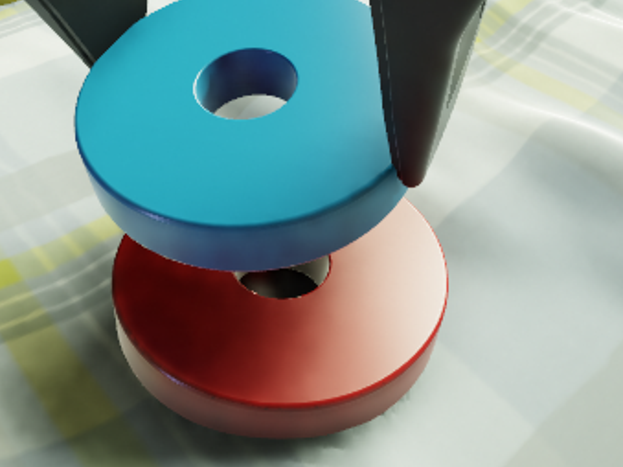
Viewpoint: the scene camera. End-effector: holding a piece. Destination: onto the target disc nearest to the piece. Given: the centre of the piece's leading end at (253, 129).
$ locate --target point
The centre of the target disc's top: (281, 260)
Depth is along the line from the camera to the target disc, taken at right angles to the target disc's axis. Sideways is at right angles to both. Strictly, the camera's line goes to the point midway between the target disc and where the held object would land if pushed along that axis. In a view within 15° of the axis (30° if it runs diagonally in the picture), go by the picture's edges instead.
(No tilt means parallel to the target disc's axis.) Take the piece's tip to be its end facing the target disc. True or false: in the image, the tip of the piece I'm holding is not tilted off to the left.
True

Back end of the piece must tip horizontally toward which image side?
Right

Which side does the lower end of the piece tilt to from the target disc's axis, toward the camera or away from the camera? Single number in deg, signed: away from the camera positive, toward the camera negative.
9.7

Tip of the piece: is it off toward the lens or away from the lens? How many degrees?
Away from the lens, 9.7°

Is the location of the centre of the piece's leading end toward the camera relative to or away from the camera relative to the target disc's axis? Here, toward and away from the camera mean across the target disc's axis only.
away

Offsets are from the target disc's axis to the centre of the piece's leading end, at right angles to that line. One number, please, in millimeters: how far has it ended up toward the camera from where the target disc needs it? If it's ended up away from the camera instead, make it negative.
-11 mm
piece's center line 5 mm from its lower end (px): (248, 100)
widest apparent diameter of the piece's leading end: 335 px
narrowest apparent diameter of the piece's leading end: 247 px
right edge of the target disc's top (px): (449, 261)
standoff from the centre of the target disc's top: 12 mm
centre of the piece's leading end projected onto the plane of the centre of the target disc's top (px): (255, 203)
